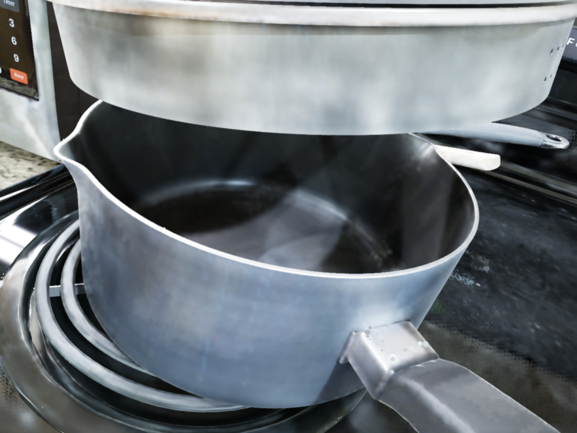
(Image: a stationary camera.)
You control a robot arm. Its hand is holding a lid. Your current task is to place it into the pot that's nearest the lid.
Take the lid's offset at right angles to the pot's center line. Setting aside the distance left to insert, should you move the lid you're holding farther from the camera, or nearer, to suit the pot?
Farther
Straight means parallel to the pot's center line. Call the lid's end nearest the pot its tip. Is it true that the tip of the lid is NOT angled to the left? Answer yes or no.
yes
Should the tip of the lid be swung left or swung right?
It should be swung left.
